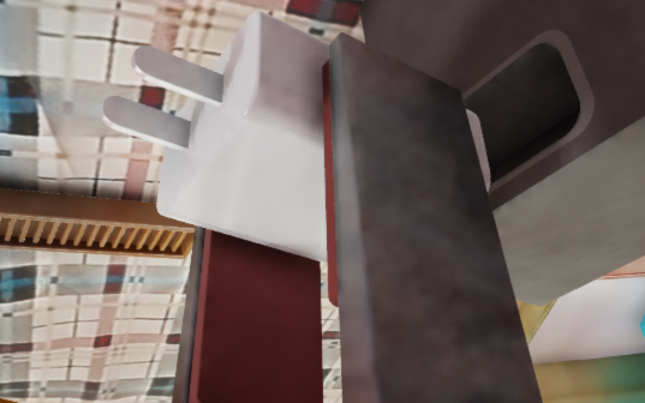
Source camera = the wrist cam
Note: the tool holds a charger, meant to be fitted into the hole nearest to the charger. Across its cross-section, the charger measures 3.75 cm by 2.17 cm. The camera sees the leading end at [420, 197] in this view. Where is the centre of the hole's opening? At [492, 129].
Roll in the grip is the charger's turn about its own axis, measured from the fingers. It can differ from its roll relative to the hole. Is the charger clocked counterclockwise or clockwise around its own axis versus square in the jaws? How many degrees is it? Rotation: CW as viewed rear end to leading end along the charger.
clockwise, 1°
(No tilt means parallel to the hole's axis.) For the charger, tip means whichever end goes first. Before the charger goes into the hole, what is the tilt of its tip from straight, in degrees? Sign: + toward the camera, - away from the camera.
+6°
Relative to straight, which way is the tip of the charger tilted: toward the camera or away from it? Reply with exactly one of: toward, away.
toward
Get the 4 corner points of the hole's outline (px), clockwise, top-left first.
[418, 135], [552, 31], [588, 120], [437, 220]
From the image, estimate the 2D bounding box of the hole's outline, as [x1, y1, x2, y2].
[418, 31, 588, 220]
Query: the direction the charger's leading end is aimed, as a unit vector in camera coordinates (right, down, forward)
[0.82, 0.31, 0.49]
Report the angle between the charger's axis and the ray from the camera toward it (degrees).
55°
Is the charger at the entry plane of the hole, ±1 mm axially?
no
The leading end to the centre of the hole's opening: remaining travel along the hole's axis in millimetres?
11.8 mm
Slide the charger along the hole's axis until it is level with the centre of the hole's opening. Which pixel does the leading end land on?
[461, 212]
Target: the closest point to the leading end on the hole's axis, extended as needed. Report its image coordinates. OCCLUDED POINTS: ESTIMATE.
[453, 109]
